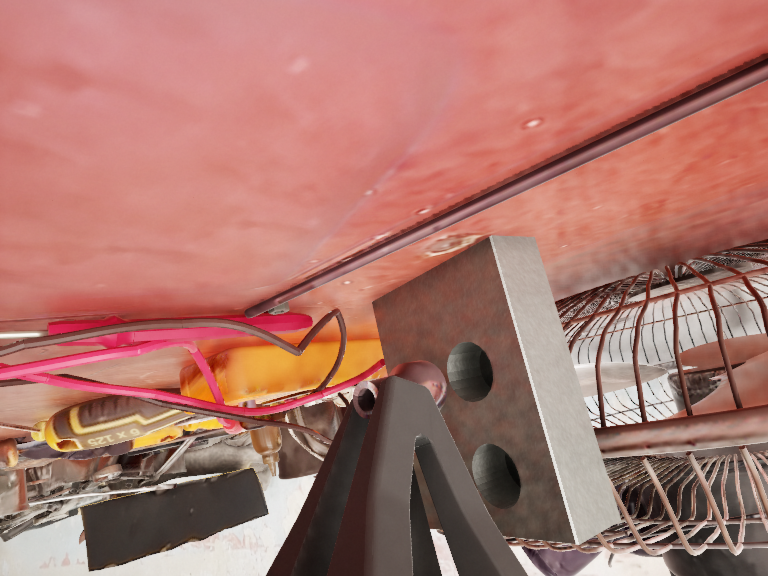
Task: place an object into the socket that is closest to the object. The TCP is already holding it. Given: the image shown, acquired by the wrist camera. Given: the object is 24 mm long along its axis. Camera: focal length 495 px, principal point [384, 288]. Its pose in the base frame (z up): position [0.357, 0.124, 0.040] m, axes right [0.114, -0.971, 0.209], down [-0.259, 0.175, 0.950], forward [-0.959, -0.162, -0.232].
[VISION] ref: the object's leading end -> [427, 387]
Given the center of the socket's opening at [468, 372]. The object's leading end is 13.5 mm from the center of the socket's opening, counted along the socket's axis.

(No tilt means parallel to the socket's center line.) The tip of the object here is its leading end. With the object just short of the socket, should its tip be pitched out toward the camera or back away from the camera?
Out toward the camera

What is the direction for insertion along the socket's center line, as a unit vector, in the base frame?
[-0.46, -0.89, 0.00]

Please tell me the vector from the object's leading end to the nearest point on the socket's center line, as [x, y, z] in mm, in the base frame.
[3.5, -1.8, -1.8]

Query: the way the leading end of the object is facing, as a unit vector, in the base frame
[-0.62, -0.79, -0.01]

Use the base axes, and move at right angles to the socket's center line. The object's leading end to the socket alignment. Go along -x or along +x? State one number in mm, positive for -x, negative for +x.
-3.5

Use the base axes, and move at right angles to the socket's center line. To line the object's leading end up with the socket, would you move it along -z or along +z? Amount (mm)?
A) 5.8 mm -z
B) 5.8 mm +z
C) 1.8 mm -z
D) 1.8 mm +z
C

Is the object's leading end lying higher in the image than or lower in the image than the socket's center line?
lower

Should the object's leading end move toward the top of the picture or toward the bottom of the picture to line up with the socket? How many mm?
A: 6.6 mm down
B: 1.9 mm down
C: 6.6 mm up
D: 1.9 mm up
D

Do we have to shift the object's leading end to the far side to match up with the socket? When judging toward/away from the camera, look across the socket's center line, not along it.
no

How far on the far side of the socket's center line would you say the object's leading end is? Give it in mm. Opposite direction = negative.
3.9

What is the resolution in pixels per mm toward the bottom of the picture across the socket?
3.4

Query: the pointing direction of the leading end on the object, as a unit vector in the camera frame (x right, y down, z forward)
[0.69, 0.01, 0.72]

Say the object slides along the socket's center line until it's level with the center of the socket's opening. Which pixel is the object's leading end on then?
[461, 380]

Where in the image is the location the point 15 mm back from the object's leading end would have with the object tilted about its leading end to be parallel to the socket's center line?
[385, 395]

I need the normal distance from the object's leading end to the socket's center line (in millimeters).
4.4
